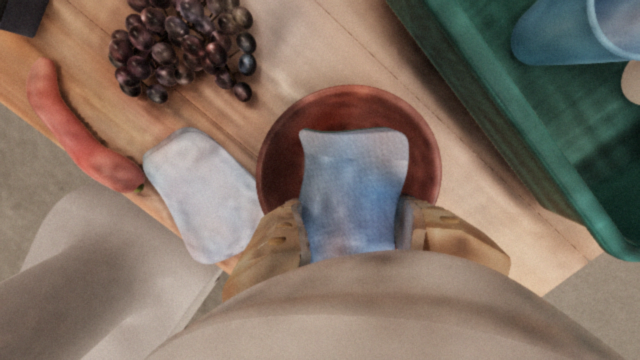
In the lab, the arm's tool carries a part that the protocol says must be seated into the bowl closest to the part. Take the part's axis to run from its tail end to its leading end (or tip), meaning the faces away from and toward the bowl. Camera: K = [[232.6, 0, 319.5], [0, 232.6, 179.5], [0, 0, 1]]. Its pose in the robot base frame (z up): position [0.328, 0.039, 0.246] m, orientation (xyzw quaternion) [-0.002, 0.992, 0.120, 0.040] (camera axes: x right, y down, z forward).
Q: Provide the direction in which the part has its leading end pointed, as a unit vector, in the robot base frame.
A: [-0.02, -0.06, -1.00]
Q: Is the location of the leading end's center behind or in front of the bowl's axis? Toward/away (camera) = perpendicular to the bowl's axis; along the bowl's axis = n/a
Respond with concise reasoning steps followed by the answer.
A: Leading end at [348, 204], bowl at [345, 182]
Gap along the axis ≈ 9.7 mm
Pushed straight in, it lands at [347, 200]
Its miss has a component of 17.4 px away from the viewer
Scale that way ≈ 1.17 px/mm
Offset = 17.4 / 1.17 = 14.9 mm
Answer: Behind
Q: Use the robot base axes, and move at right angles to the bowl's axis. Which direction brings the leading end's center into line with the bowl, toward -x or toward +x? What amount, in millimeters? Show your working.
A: Move to the right ≈ -0.5 mm, along [-0.99, -0.12, 0.00]
Move away from the viewer ≈ -14.9 mm, along [-0.12, 0.99, 0.00]
x: -0.5 × -0.99 + -14.9 × -0.12 = 2.3 mm
Answer: 2.3 mm +x
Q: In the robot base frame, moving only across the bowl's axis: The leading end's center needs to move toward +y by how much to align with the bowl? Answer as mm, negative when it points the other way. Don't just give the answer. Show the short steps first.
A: Move to the right ≈ -0.5 mm, along [-0.99, -0.12, 0.00]
Move away from the viewer ≈ -14.9 mm, along [-0.12, 0.99, 0.00]
y: -0.5 × -0.12 + -14.9 × 0.99 = -14.7 mm
Answer: -14.7
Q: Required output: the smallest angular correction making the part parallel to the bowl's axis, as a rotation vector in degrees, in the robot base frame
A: [3, -1, 0]
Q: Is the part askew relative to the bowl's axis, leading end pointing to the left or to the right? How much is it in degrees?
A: 1° right
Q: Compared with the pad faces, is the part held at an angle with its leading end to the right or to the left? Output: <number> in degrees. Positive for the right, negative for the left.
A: 0
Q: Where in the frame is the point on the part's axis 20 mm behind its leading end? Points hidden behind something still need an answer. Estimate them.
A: [348, 215]
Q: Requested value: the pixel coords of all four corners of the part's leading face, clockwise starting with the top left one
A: [302, 127], [399, 127], [387, 269], [306, 265]
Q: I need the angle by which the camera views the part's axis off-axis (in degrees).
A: 23
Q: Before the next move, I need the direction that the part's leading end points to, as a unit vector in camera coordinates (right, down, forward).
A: [0.09, -0.29, 0.95]
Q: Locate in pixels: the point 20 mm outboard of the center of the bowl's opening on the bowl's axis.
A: [345, 189]
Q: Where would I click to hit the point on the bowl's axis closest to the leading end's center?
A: [345, 186]
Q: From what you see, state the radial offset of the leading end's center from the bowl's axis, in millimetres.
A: 14.9
